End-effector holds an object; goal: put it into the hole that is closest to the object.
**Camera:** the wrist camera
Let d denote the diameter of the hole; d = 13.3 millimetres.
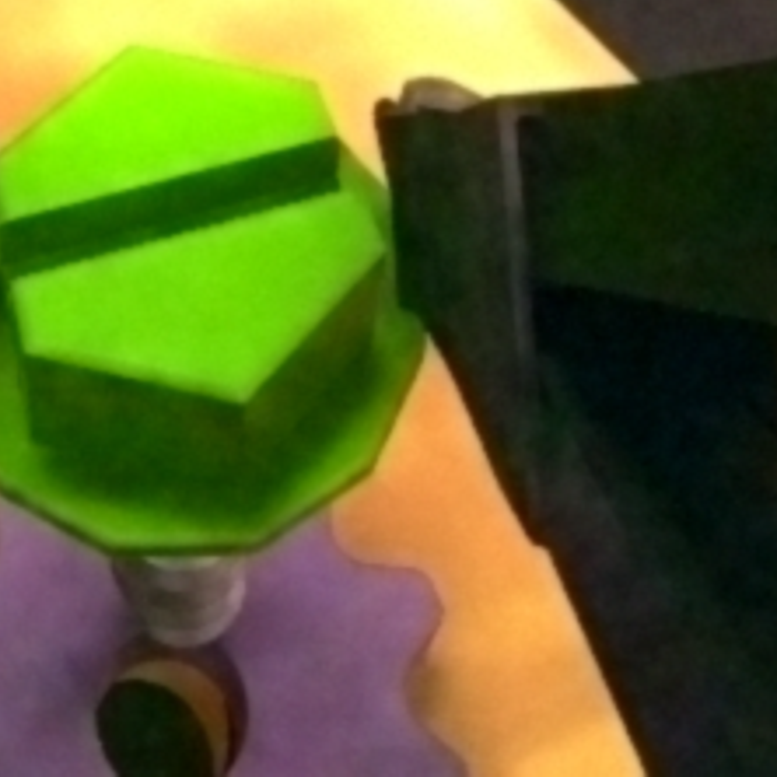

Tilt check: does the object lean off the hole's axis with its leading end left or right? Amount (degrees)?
5.1° right
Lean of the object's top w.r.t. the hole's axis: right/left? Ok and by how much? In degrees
5.1° left
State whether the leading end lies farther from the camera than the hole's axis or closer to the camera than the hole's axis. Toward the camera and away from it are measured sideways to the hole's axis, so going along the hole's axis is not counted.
farther
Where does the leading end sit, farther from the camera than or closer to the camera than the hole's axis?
farther
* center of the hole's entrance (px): (171, 709)
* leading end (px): (184, 580)
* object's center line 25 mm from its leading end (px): (186, 450)
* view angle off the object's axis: 20.9°
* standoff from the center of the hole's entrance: 6 mm
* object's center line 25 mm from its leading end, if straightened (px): (214, 453)
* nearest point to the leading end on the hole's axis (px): (177, 685)
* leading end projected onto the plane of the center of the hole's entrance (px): (178, 605)
